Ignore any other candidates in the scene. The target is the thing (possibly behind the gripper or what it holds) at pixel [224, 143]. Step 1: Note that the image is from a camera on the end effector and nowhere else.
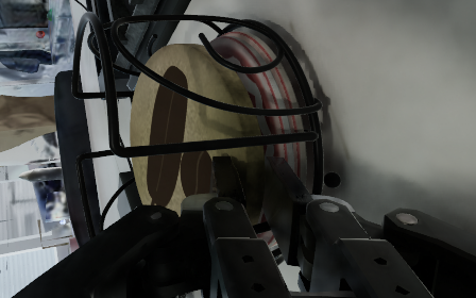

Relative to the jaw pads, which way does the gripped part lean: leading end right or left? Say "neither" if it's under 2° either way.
right
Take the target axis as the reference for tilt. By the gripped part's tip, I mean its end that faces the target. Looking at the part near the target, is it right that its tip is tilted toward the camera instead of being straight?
No
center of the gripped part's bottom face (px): (192, 151)
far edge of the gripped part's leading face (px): (146, 157)
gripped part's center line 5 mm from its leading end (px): (183, 152)
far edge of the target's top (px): (187, 149)
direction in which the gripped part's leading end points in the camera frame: [0.87, -0.07, 0.48]
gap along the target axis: 1.67 cm
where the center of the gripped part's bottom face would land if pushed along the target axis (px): (225, 146)
